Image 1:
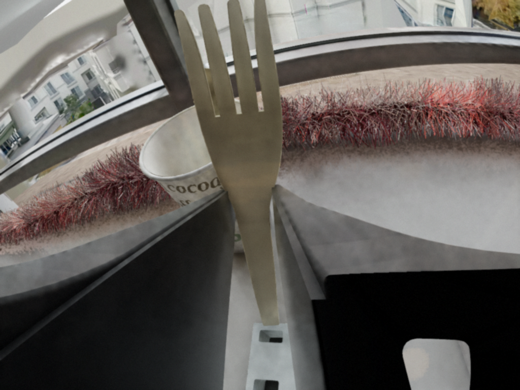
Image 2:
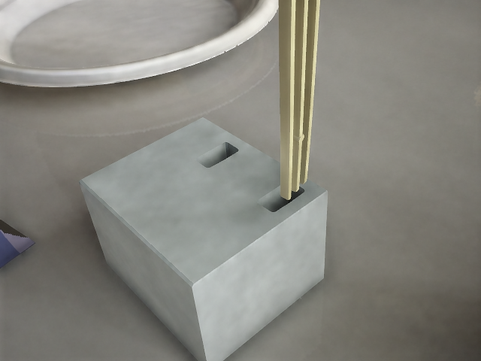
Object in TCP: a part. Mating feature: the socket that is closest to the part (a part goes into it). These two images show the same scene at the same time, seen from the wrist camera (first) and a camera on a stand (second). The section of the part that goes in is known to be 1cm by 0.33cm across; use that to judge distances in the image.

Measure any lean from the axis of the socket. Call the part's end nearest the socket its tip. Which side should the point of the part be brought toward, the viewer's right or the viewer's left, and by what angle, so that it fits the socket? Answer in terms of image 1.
The viewer's right, 9°

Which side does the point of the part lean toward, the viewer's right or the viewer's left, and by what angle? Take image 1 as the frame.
The viewer's left, 9°

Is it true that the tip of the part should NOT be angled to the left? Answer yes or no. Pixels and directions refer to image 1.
yes

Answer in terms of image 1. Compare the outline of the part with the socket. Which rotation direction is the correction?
Clockwise

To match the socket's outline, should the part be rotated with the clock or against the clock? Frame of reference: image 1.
with

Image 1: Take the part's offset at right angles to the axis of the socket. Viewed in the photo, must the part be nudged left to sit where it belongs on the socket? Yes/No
Yes

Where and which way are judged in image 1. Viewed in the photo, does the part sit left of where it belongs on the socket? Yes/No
No

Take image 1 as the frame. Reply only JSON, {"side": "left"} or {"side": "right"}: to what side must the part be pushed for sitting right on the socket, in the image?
{"side": "left"}

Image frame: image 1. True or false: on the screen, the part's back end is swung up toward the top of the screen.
True

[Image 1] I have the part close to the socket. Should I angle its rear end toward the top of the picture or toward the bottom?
Bottom

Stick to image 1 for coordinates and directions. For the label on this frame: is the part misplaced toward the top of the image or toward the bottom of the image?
Top
